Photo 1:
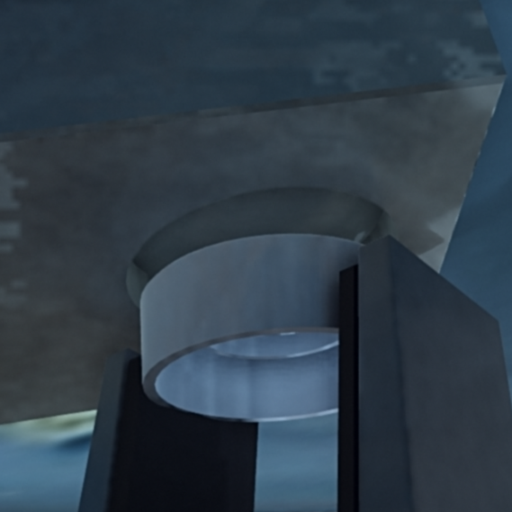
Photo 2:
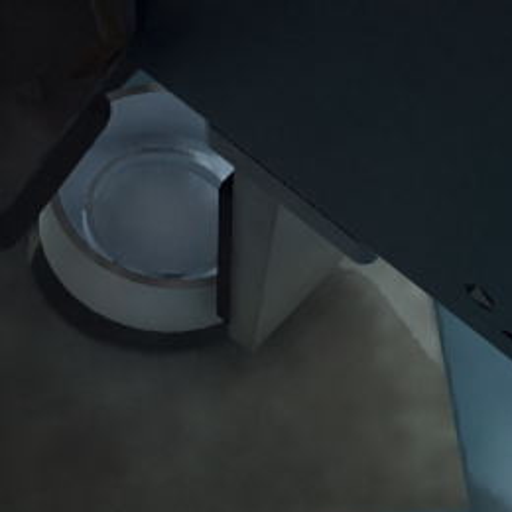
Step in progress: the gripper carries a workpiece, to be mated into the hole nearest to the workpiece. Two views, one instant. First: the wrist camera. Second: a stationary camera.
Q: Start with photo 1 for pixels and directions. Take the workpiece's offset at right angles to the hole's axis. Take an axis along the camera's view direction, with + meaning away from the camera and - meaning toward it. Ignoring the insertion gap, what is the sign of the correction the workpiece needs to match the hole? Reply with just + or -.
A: -
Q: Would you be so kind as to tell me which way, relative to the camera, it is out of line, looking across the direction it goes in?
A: Away from the camera
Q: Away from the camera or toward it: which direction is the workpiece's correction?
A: Toward the camera.
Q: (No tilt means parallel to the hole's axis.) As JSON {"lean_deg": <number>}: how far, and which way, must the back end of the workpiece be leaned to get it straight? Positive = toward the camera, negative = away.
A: {"lean_deg": 4}
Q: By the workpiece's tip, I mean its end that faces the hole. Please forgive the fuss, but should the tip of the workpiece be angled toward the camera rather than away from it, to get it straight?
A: No
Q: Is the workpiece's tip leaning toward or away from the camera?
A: It's leaning toward the camera.
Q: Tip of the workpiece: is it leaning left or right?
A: Right.
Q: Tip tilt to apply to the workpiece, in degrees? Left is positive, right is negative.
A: +6°
